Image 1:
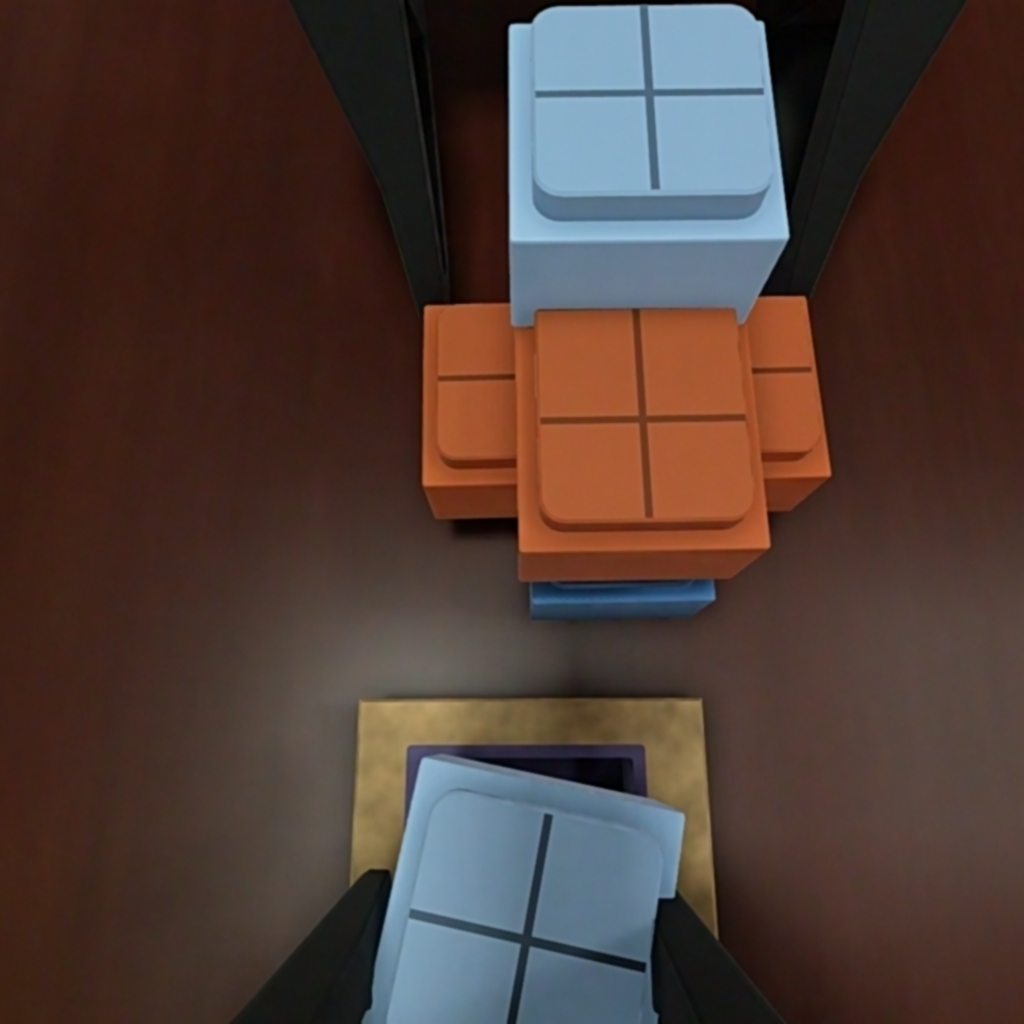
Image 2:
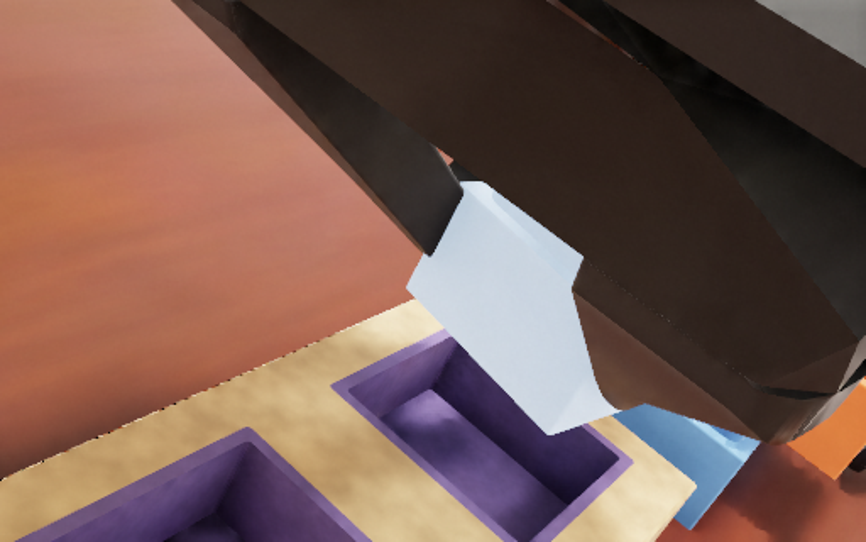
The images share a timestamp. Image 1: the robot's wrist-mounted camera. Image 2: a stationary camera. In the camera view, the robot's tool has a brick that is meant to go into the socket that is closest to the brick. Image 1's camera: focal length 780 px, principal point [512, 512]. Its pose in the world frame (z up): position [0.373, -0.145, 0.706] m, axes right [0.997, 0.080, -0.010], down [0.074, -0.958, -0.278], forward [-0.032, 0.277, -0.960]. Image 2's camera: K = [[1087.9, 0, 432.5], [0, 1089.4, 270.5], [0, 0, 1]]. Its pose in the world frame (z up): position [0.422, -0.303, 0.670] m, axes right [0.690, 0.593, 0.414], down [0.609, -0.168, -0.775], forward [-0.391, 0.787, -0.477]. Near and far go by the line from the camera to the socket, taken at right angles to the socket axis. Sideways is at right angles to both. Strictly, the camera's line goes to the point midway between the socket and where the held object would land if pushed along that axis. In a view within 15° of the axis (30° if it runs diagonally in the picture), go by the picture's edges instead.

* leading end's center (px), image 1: [526, 896]
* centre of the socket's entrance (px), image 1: [526, 873]
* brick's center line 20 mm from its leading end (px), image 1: [526, 931]
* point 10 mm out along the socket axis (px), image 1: [527, 884]
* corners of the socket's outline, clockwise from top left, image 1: [419, 758], [632, 757], [643, 998], [412, 998]
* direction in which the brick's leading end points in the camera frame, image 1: [0.02, 0.28, 0.96]
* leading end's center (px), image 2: [540, 342]
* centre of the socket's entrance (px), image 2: [490, 425]
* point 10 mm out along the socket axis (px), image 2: [518, 380]
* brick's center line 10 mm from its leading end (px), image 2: [571, 291]
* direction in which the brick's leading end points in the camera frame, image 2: [-0.41, 0.78, 0.47]
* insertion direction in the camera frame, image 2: [-0.41, 0.78, 0.48]
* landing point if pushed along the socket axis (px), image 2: [488, 425]
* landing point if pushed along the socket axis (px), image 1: [525, 874]
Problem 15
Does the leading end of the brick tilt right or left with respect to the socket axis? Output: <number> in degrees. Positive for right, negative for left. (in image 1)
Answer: 0
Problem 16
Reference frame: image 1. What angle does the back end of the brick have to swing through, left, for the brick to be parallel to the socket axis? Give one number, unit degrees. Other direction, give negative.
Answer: 0
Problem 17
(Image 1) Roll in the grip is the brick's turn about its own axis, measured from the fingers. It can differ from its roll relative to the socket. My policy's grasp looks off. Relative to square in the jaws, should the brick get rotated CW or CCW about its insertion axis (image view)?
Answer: CCW
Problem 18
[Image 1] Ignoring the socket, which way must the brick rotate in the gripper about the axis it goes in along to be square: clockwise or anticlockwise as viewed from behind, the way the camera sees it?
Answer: anticlockwise
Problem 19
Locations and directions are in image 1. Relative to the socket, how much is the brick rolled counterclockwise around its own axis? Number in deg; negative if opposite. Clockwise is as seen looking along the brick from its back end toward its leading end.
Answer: -12
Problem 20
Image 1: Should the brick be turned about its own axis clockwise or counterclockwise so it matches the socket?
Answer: counterclockwise
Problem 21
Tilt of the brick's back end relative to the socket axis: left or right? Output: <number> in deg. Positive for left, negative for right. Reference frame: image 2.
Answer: 0
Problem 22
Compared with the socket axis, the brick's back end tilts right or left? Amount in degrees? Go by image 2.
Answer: 0°
